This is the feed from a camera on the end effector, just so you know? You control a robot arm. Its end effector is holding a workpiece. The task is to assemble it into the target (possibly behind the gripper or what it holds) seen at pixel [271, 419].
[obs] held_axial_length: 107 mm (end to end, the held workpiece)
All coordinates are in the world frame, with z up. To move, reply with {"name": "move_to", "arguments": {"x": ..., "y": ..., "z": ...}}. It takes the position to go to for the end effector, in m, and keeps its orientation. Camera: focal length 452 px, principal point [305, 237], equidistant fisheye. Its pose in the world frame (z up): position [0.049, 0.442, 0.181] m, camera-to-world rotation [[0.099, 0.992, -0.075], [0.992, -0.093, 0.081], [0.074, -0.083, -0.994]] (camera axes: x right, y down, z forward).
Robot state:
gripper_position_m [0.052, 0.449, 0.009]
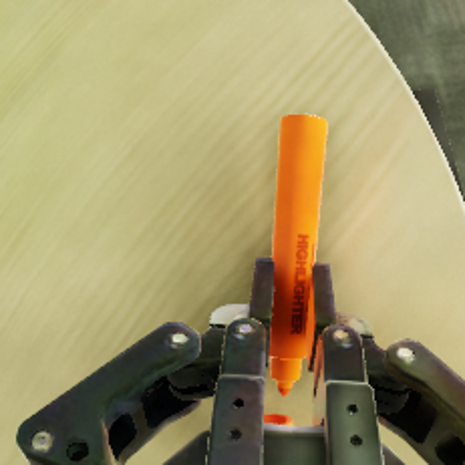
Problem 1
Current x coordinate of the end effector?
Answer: 0.052 m

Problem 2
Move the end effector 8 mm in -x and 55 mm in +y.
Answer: {"name": "move_to", "arguments": {"x": 0.044, "y": 0.504, "z": 0.009}}
